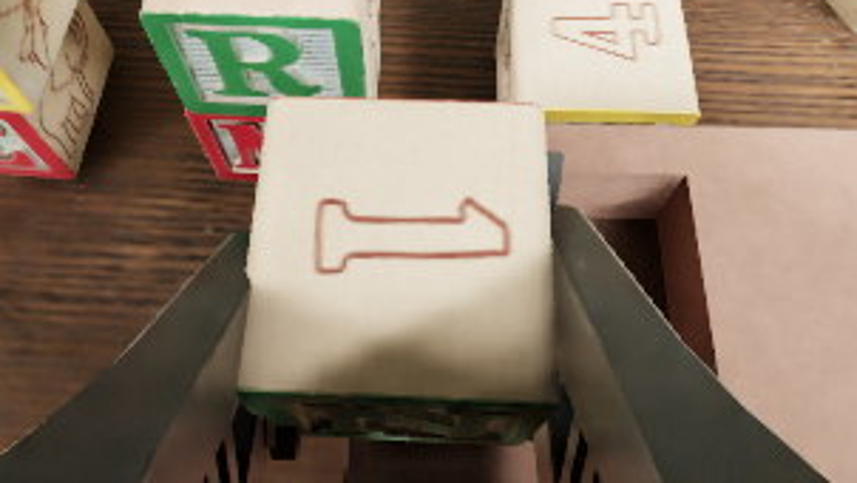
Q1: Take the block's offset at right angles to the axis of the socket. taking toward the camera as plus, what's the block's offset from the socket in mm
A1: +10.0 mm

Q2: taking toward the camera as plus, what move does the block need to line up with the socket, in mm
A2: -10.0 mm

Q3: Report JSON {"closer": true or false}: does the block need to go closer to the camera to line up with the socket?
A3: {"closer": false}

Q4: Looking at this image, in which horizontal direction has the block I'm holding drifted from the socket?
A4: To the left.

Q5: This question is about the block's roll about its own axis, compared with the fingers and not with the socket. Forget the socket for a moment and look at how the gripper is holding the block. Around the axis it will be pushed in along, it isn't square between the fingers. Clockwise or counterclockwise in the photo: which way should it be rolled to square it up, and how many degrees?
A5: counterclockwise, 3 degrees

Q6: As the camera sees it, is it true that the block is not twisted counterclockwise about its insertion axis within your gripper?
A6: Yes
